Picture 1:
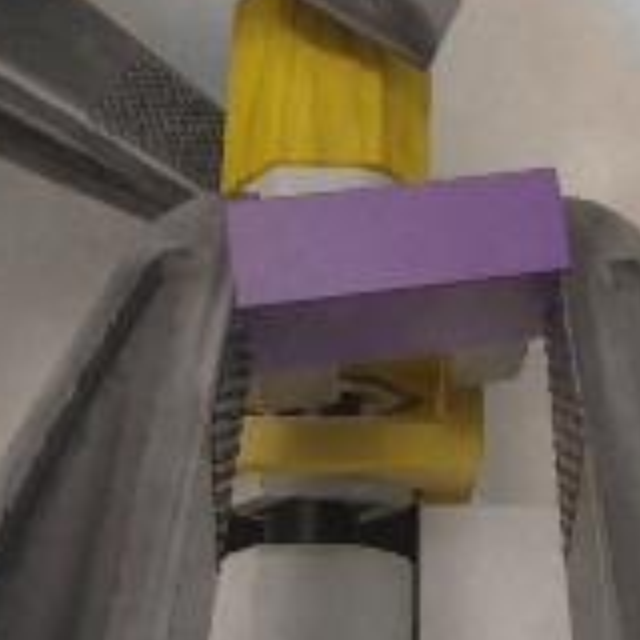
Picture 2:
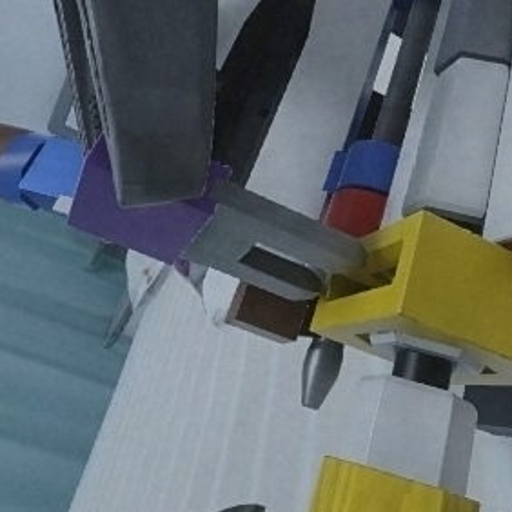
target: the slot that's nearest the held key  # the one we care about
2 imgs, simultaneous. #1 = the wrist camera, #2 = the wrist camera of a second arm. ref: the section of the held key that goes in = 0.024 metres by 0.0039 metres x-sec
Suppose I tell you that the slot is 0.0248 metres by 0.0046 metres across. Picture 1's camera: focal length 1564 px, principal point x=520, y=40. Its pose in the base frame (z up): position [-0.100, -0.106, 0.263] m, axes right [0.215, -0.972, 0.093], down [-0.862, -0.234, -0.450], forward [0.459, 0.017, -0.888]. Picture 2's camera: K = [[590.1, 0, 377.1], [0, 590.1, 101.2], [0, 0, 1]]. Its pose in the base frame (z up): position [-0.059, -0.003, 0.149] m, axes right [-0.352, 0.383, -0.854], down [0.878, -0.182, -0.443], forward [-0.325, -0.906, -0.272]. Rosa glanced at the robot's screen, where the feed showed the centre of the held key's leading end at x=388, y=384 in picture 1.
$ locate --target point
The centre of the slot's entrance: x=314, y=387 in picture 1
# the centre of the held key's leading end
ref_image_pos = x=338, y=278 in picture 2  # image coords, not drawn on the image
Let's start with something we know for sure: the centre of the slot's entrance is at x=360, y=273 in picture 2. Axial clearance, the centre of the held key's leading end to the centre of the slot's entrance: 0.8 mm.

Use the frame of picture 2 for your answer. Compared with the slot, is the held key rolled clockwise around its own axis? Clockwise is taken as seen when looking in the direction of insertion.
No
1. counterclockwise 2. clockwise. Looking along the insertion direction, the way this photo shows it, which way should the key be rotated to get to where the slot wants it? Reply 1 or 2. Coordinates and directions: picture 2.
2
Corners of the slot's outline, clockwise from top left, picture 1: x=185, y=353, x=445, y=355, x=445, y=421, x=179, y=420
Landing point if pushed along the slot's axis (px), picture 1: x=387, y=386
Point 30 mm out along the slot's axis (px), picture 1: x=305, y=289
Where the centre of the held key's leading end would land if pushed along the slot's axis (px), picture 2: x=342, y=280
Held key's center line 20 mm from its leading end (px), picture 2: x=228, y=232
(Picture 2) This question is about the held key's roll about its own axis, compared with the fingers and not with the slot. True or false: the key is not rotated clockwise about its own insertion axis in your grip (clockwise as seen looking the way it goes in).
True
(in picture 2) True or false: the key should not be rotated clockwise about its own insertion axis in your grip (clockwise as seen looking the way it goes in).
False
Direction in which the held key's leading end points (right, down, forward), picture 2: [0.85, 0.45, 0.27]
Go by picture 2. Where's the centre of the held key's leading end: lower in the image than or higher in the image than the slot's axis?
Lower
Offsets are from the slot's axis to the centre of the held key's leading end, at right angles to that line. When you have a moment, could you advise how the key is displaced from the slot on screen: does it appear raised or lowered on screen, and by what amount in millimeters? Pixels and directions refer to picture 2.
Lowered, 2.1 mm
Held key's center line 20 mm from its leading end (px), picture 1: x=392, y=324
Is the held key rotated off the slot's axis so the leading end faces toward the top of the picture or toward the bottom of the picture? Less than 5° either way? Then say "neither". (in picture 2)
neither
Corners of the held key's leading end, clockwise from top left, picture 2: x=313, y=288, x=372, y=250, x=368, y=267, x=309, y=303
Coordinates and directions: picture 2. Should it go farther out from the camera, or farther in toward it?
Farther in toward the camera, 6.6 mm.
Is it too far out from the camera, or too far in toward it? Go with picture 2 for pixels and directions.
Too far out from the camera, 6.6 mm.
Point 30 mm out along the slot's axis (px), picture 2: x=180, y=197
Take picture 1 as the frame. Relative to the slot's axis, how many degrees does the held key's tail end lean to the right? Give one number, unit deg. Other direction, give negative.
0.0
